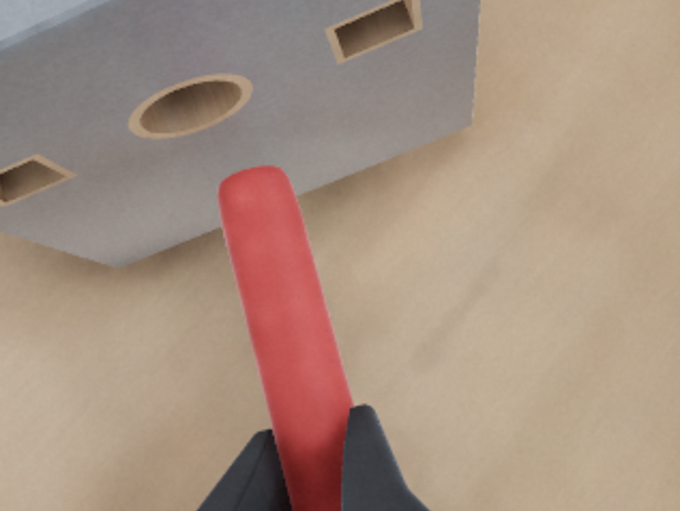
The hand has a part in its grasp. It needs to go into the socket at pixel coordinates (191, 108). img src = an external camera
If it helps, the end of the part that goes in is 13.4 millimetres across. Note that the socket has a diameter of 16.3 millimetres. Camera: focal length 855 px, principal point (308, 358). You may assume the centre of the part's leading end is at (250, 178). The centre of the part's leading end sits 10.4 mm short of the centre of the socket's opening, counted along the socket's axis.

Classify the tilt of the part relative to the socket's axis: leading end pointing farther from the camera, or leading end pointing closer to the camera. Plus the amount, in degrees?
farther, 1°

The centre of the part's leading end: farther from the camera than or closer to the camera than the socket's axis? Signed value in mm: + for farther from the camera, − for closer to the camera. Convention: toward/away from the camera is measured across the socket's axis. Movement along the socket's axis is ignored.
10

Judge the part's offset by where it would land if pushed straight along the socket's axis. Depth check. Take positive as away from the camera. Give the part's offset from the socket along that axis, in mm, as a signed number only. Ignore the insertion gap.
+10

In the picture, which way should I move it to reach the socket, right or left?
left

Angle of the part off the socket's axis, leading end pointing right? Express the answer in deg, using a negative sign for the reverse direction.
5

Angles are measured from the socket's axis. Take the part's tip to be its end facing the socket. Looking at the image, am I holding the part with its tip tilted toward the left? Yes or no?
No

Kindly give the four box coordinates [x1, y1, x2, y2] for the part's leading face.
[215, 163, 286, 191]

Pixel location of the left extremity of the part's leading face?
(215, 187)

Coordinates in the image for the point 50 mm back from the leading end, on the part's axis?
(328, 475)

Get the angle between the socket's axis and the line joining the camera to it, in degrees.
68°

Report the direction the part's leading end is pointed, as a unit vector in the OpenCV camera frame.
[-0.25, -0.96, 0.09]

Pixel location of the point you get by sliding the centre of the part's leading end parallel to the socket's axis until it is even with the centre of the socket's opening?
(229, 120)
